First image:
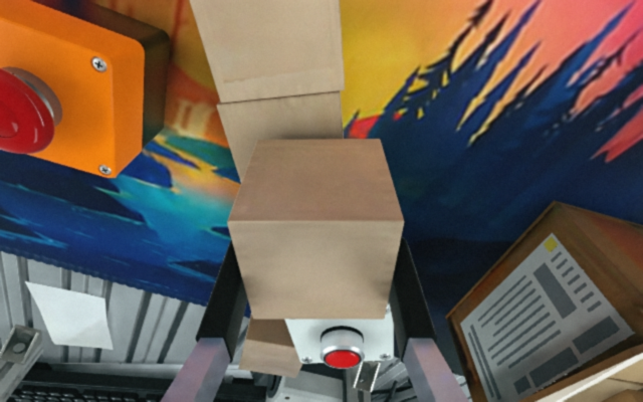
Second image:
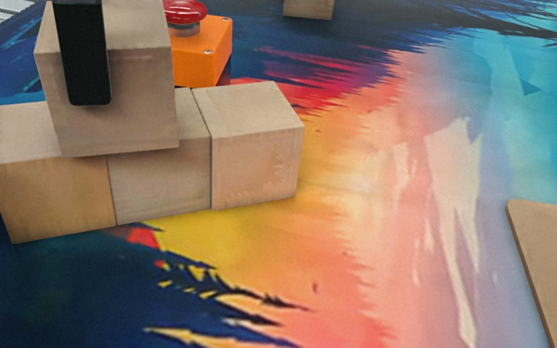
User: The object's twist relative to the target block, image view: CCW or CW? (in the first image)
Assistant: CW
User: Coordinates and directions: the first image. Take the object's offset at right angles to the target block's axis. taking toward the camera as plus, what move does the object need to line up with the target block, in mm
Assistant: +13.8 mm
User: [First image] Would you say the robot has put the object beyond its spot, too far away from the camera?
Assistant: Yes
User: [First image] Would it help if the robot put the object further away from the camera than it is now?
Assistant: No
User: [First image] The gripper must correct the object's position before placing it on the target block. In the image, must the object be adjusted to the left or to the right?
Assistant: To the left
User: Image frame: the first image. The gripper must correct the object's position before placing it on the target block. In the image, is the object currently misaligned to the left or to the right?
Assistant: To the right
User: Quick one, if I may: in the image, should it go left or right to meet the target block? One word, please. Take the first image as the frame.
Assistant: left
